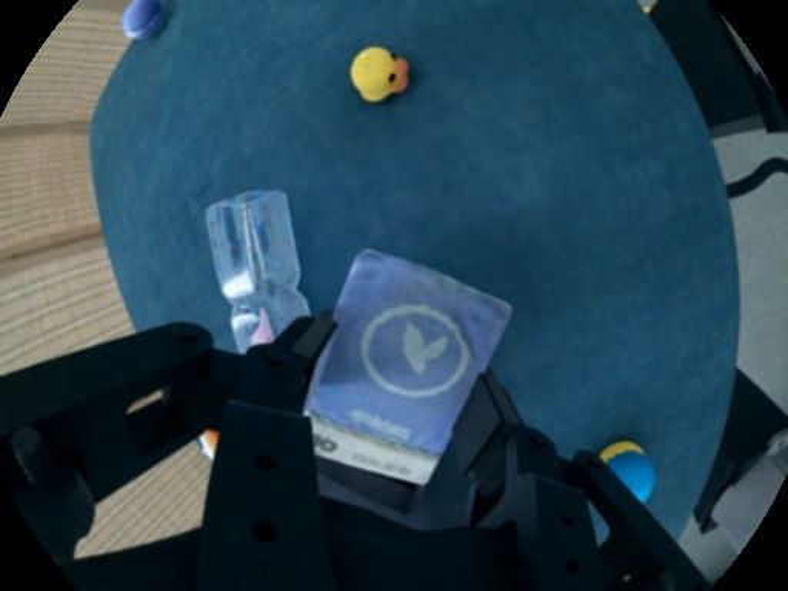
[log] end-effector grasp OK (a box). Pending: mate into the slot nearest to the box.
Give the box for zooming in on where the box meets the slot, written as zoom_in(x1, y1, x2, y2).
zoom_in(170, 151, 610, 591)
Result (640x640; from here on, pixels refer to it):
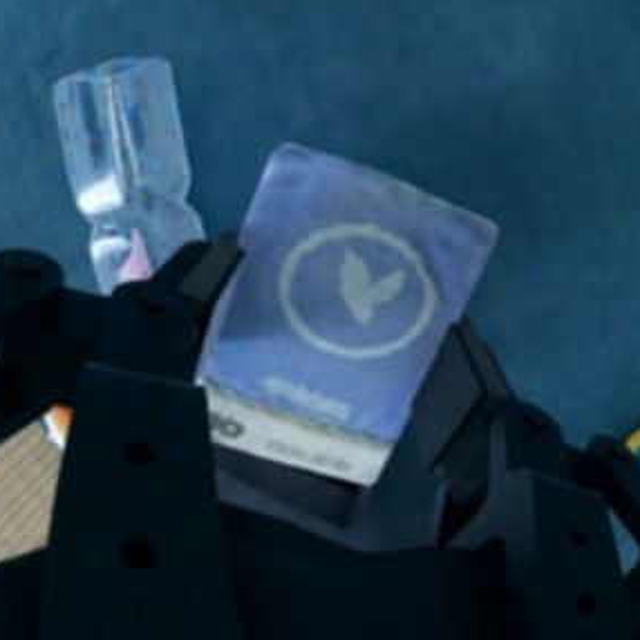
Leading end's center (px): (277, 441)
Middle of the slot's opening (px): (272, 454)
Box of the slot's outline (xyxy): [171, 382, 378, 527]
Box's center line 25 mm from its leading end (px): (309, 369)
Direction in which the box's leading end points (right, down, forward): [-0.36, 0.93, 0.10]
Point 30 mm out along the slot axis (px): (299, 388)
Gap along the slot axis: 7.3 mm
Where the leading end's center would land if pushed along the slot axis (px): (272, 455)
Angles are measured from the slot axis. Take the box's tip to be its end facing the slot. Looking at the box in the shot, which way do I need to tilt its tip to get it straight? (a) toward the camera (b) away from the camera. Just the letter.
b
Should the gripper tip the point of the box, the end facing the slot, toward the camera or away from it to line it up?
Away from it
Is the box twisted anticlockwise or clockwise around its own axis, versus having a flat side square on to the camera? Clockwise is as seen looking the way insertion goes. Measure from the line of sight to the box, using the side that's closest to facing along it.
Anticlockwise
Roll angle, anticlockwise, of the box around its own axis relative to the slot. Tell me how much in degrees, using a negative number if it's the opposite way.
13.7
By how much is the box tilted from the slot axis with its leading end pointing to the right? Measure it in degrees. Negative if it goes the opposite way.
-0.8
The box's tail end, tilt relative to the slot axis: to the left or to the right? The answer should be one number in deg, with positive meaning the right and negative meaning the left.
0.8
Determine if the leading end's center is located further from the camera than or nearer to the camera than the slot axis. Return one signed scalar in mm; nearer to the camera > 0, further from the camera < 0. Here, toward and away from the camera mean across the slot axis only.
0.4
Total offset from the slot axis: 0.4 mm
